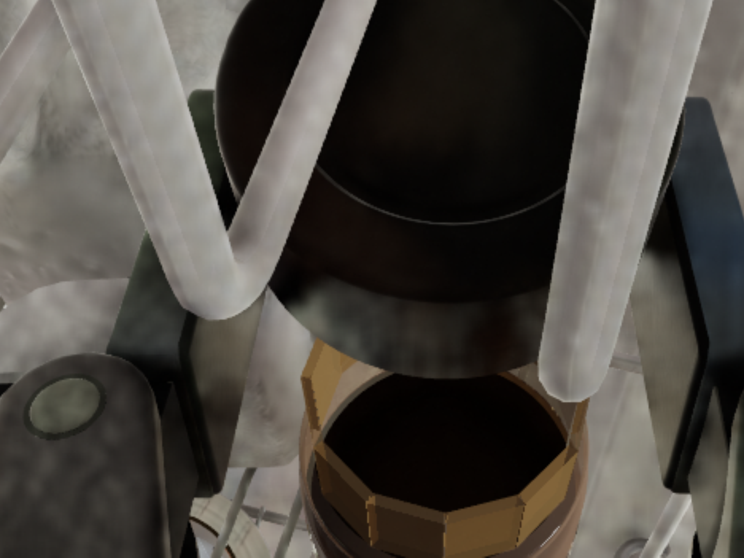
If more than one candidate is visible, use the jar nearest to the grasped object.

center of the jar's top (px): [446, 379]
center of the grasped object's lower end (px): [449, 181]
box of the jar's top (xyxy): [303, 260, 591, 520]
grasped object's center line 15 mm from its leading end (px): [453, 102]
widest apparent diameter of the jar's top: 288 px
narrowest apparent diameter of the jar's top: 260 px
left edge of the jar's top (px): [301, 375]
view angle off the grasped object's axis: 30 degrees
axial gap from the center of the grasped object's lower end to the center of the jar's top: 36.6 mm
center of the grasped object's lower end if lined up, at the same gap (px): [452, 216]
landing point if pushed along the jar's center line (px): [444, 348]
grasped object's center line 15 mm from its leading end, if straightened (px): [452, 85]
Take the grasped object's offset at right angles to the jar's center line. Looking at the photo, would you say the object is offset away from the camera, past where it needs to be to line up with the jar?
Yes
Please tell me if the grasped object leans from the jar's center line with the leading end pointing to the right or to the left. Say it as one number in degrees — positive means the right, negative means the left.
0
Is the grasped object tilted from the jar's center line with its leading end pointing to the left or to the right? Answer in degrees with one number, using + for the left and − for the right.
0
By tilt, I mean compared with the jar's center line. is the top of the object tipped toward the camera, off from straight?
yes
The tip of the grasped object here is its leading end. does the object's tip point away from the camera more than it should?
yes
